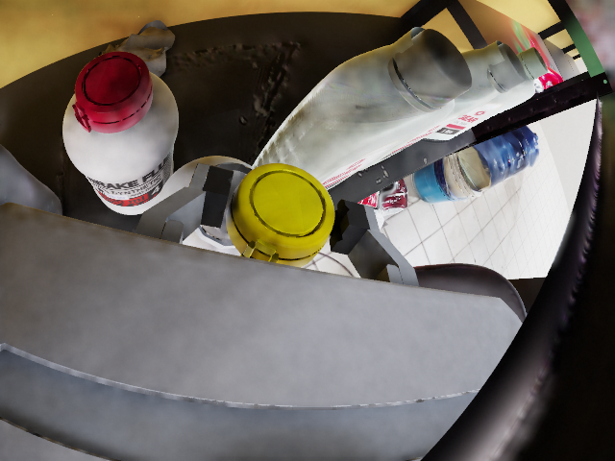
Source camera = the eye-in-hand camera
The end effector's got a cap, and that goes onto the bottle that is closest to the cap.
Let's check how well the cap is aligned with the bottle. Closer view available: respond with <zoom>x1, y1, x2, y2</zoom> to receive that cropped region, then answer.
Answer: <zoom>160, 130, 380, 350</zoom>
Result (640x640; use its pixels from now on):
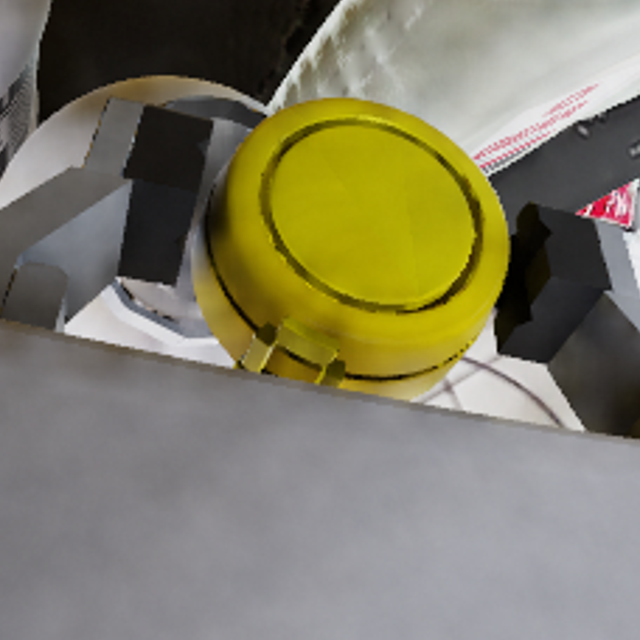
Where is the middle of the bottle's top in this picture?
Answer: [213, 208]
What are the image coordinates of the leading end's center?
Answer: [334, 281]
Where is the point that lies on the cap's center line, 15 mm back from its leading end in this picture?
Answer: [365, 227]
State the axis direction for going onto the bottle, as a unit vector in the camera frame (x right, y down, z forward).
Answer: [-0.44, 0.14, 0.89]
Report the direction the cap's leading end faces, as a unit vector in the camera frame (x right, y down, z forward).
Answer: [-0.36, 0.48, 0.80]
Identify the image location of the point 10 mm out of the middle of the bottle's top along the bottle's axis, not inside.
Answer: [228, 193]
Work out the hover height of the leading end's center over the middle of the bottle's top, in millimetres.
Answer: 14.3 mm
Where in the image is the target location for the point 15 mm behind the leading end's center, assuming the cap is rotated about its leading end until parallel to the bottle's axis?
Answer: [373, 263]
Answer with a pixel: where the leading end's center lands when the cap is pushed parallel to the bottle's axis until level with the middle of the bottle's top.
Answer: [304, 295]
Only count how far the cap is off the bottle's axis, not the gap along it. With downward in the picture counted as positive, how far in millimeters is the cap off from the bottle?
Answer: +12.9 mm
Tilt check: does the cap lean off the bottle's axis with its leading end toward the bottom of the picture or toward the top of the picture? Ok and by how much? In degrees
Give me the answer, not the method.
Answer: Down, 20°
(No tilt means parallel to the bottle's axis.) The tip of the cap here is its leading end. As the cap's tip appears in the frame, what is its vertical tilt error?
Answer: Tip tilted down
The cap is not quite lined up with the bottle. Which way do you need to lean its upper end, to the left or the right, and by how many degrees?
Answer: To the right, 3°
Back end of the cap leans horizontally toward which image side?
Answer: Left
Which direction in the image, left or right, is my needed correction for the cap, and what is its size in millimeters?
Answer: Left, 15.7 mm
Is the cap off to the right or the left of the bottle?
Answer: It's off to the right.
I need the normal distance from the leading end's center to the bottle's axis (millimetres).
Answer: 20.4 mm
